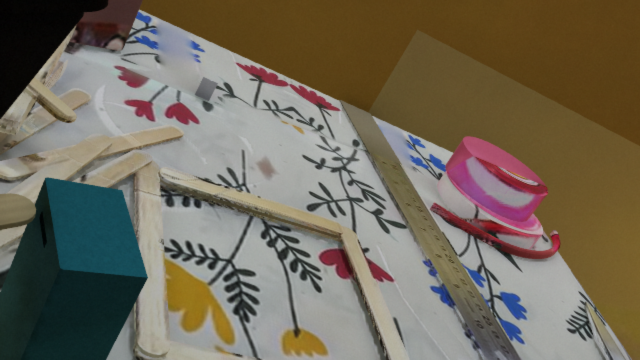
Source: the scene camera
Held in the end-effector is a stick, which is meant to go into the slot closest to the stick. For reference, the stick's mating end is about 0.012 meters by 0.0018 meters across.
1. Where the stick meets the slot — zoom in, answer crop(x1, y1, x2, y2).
crop(0, 140, 120, 260)
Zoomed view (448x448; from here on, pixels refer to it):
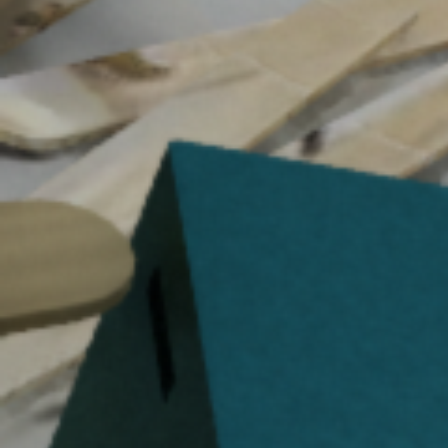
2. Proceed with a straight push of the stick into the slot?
Not yet. Swing the stick's back end 18.0° toward the top of the picture and 8.9° further from the camera, pivoting on its leading end. Shift the stick 5.6 mm toward the bottom of the picture and 5.5 mm nearer to the camera. Then guide it straight in.
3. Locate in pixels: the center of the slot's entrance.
[160, 332]
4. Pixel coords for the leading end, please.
[126, 246]
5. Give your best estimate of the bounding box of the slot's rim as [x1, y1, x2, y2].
[146, 261, 175, 407]
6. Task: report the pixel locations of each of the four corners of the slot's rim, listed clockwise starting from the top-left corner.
[157, 261], [175, 379], [163, 407], [146, 288]
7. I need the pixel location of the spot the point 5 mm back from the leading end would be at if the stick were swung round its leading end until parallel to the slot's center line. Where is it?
[52, 236]
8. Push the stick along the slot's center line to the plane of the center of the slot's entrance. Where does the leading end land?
[154, 251]
